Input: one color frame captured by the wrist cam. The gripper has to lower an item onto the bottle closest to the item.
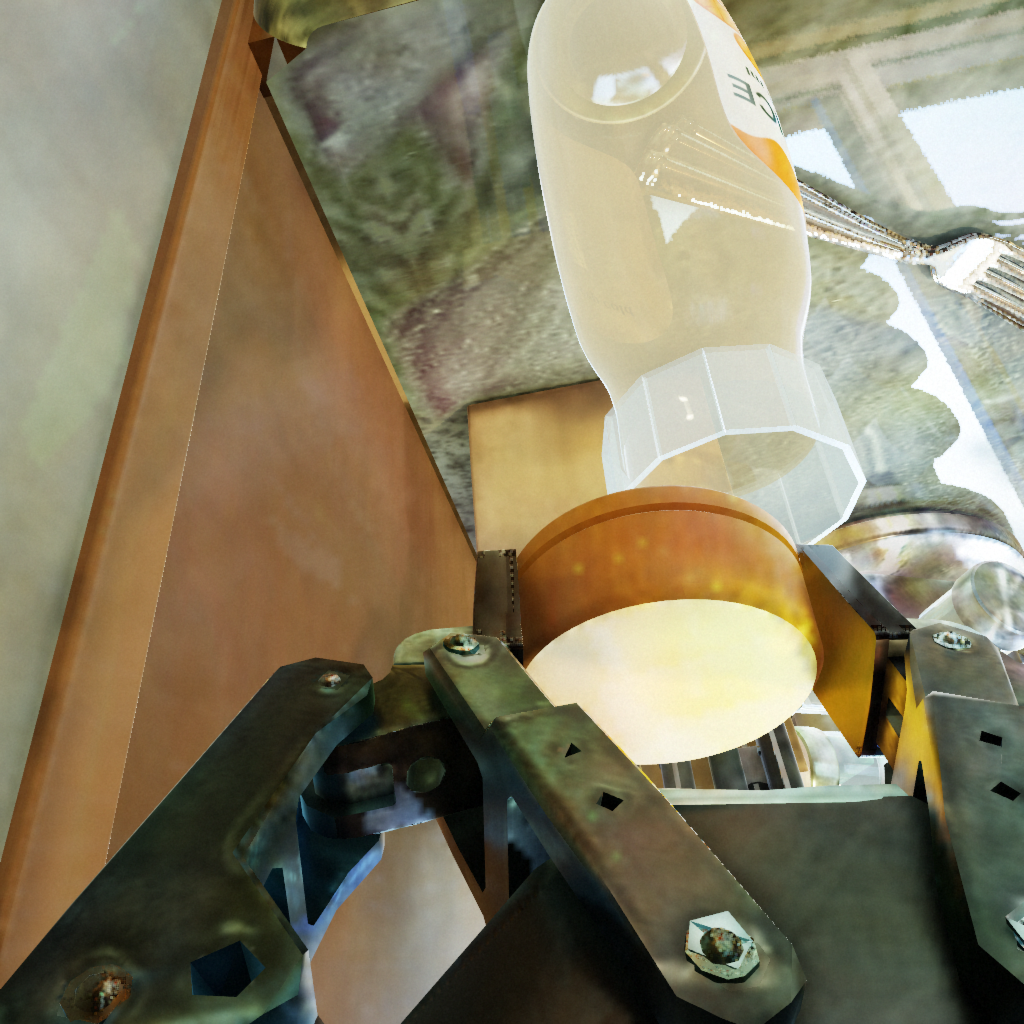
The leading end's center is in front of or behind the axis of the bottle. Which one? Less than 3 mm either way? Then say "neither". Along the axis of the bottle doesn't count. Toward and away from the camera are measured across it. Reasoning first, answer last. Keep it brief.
Leading end at (650, 584), bottle at (736, 509)
Gap along the axis ≈ 12.4 mm
Pushed straight on, it lands at (640, 530)
Its miss has a component of 1.0 px away from the viewer
Scale that way ≈ 2.88 px/mm
Offset = 1.0 / 2.88 = 0.3 mm
=> neither
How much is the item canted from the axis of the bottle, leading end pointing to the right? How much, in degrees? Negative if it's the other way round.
0
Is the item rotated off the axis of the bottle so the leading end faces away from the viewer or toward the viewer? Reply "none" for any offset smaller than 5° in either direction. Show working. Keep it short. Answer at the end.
Leading end at (650, 584)
20 mm back along its center line: (665, 672)
If it were straight, that would be at (668, 682)
The difference has a component of 8.6 px toward the viewer
At about 2.48 px/mm, that's 8.6 / 2.48 = 3.5 mm
Its back end leans asin(3.5 / 20) = 10° that way, so its leading end points away from the viewer
=> away
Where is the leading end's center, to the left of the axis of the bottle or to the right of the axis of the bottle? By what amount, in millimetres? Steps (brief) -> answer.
Leading end at (650, 584), bottle at (736, 509)
Gap along the axis ≈ 12.4 mm
Pushed straight on, it lands at (640, 530)
Its miss has a component of 98.2 px to the left
Scale that way ≈ 5.24 px/mm
Offset = 98.2 / 5.24 = 18.7 mm
=> 18.7 mm left
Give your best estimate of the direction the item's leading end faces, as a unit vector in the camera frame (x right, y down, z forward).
[-0.02, -0.70, 0.72]
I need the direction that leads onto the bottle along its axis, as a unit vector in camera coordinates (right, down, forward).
[-0.07, -0.80, 0.59]
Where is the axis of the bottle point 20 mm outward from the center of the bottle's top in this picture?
(760, 598)
